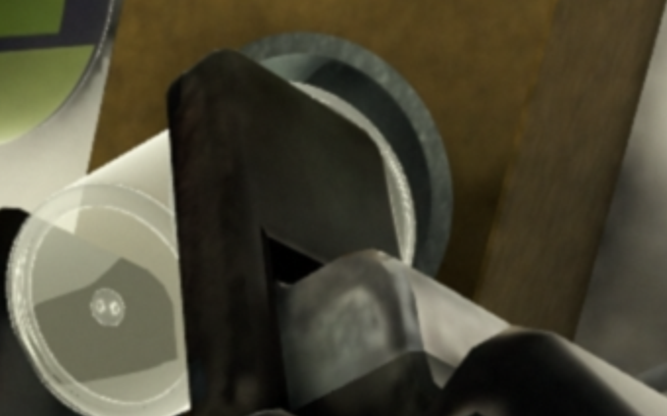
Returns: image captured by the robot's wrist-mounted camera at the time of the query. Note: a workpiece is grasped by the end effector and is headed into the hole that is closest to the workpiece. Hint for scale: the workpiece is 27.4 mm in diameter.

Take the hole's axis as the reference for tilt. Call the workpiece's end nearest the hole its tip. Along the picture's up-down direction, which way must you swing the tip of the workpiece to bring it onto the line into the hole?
Downward
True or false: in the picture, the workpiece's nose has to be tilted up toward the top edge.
False
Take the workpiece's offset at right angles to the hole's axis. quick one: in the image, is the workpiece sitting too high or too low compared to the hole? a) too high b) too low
b
